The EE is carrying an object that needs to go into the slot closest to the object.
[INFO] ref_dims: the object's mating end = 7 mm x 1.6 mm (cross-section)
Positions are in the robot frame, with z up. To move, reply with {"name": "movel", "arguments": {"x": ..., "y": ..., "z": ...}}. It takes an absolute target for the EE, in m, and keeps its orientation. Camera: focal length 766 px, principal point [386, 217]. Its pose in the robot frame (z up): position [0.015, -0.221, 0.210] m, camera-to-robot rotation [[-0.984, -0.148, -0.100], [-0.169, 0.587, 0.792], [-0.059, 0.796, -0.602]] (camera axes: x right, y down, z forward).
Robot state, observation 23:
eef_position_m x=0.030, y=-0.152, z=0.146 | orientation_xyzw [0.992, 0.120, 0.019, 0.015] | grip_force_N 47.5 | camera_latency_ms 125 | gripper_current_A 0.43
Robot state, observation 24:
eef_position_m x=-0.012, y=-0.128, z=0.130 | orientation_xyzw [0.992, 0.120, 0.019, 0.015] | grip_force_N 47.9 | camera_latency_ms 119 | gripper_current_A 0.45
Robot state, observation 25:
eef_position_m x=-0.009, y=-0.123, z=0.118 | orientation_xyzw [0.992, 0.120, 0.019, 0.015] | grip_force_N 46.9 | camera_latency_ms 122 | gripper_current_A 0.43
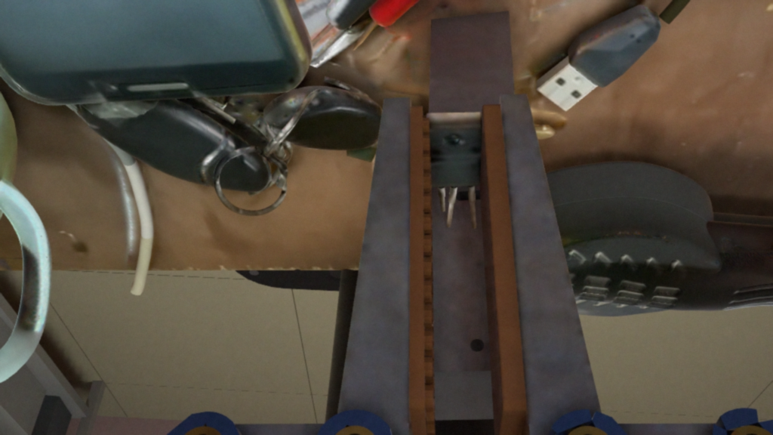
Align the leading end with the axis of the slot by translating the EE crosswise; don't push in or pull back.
{"name": "movel", "arguments": {"x": -0.011, "y": -0.124, "z": 0.108}}
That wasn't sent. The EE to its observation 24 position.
{"name": "movel", "arguments": {"x": -0.012, "y": -0.128, "z": 0.130}}
